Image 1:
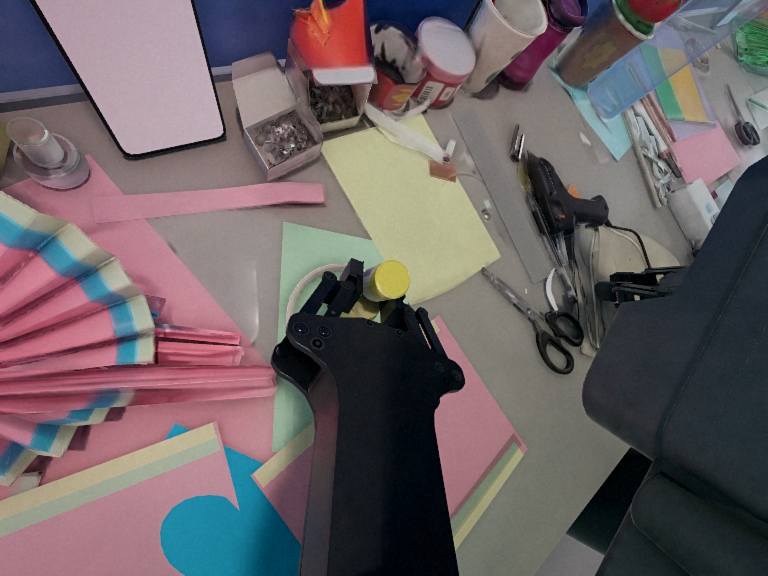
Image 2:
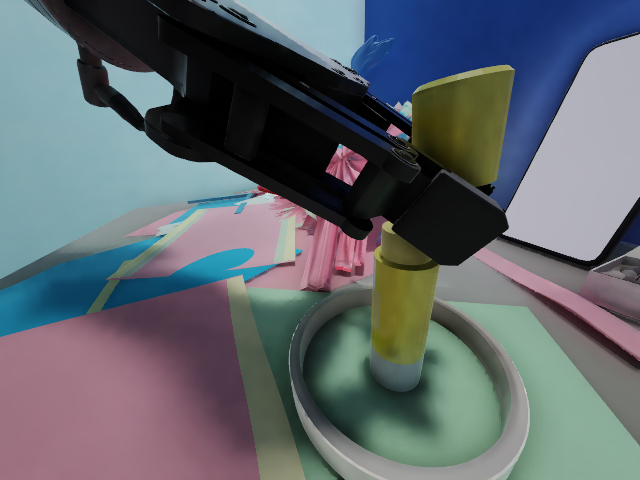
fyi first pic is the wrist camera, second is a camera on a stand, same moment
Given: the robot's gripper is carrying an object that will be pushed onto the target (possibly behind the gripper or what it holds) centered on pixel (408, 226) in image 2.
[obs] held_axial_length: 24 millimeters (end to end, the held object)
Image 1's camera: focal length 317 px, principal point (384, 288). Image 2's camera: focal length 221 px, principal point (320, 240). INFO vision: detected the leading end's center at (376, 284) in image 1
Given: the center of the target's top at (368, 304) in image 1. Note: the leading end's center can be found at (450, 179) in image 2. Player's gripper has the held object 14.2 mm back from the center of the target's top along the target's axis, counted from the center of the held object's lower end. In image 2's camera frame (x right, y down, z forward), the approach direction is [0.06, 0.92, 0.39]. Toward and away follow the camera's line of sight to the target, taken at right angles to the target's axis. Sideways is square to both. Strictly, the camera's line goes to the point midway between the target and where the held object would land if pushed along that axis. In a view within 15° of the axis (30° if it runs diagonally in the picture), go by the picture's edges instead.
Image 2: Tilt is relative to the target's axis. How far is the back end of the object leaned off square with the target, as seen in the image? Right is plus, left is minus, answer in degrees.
-5°
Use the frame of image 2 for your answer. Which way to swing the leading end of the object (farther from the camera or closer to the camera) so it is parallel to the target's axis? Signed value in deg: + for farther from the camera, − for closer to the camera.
-4
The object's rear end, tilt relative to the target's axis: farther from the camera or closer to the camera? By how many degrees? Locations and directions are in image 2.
4° closer
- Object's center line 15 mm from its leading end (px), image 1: (386, 280)
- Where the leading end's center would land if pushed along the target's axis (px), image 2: (443, 226)
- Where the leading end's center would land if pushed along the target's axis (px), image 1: (368, 289)
